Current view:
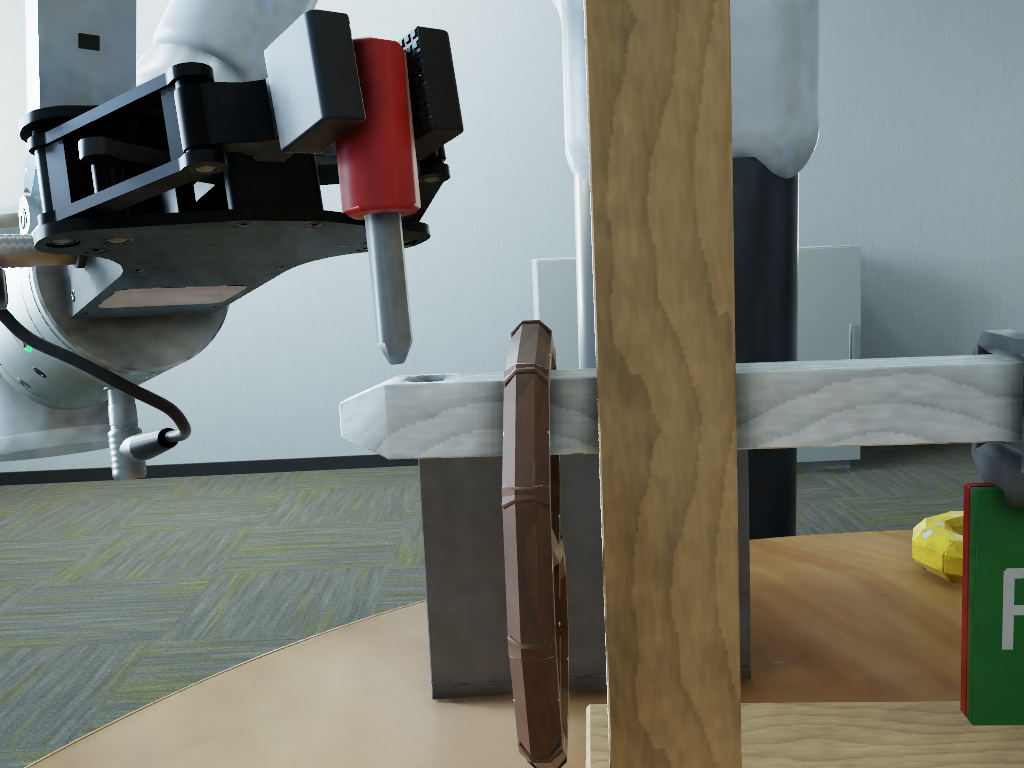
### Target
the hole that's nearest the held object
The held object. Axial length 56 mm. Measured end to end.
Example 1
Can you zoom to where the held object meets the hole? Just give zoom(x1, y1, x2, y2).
zoom(310, 200, 540, 430)
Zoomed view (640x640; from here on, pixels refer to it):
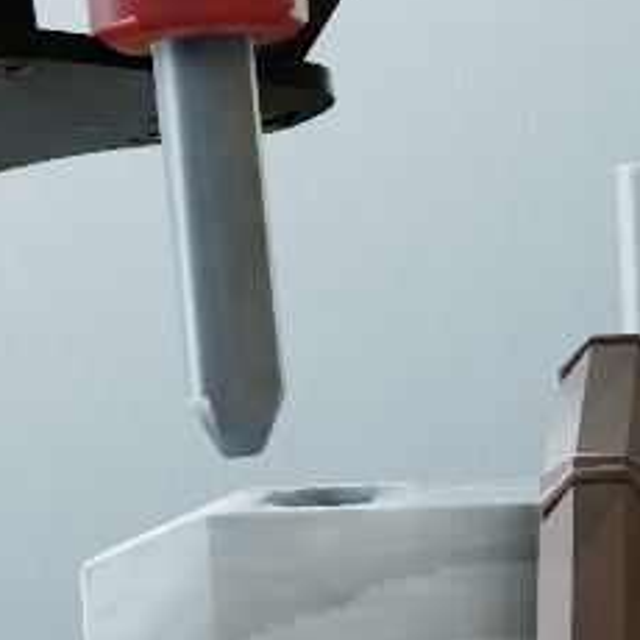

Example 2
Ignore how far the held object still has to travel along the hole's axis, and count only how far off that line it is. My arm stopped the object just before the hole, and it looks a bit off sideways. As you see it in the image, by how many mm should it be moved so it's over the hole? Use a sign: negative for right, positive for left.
-6 mm

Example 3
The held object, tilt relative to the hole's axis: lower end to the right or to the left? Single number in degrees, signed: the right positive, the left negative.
2

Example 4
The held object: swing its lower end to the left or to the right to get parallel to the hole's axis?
left

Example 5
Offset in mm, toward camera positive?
-3 mm

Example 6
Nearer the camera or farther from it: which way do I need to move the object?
Nearer the camera.

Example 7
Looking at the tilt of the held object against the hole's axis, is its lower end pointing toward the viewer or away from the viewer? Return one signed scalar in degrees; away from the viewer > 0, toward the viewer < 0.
-6

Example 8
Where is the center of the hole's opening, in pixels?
[336, 496]

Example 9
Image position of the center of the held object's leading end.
[243, 457]

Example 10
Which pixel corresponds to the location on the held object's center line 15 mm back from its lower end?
[220, 223]

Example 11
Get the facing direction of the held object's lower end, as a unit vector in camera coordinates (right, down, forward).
[0.09, 0.99, 0.04]

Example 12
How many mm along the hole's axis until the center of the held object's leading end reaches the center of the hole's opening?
2 mm

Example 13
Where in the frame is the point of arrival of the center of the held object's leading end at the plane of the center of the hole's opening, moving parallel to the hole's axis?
[245, 496]

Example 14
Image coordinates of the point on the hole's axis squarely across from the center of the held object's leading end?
[334, 457]
